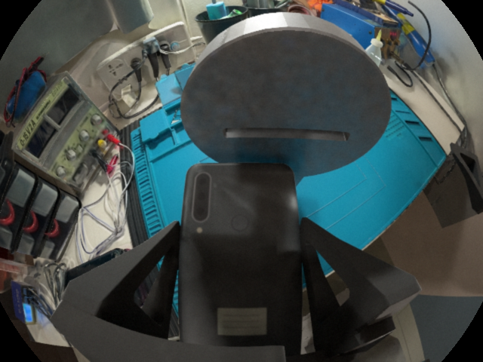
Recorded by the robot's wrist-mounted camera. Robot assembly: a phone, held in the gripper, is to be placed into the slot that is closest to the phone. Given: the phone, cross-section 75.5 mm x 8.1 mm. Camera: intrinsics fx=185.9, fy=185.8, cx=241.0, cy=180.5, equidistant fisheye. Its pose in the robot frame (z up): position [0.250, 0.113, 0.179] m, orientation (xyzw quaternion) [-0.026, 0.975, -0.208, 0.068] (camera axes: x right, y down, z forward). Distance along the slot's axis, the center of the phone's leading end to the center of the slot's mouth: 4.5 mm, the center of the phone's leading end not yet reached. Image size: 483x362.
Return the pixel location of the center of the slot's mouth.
[288, 133]
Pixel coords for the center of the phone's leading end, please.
[240, 164]
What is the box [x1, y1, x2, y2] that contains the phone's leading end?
[194, 161, 286, 166]
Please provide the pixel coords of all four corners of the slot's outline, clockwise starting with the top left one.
[221, 128], [351, 132], [346, 141], [224, 137]
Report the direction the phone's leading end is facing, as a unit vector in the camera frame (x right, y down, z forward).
[0.00, -0.91, 0.40]
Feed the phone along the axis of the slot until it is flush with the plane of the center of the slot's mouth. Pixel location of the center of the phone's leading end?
[240, 158]
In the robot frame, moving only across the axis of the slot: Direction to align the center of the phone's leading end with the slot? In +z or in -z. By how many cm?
2.92 cm +z
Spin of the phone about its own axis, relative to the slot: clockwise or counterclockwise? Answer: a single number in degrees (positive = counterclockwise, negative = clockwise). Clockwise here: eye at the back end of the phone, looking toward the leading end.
-7
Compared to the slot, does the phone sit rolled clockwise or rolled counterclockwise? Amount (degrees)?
7° clockwise
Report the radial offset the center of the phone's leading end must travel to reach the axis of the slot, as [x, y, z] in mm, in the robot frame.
[-31.3, 0.0, 29.2]
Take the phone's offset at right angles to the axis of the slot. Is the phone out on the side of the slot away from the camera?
Yes
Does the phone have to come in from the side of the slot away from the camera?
Yes
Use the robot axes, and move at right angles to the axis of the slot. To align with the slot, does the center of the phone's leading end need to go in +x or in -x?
-x
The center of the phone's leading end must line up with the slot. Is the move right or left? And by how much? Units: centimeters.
3.00 cm right
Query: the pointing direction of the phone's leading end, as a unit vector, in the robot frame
[0.08, -1.00, 0.01]
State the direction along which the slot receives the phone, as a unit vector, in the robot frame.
[0.00, -1.00, 0.00]
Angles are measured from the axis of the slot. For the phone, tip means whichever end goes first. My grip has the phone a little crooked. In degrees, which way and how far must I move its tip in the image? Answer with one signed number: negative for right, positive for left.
-5°
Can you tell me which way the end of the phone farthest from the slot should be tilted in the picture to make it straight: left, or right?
Left
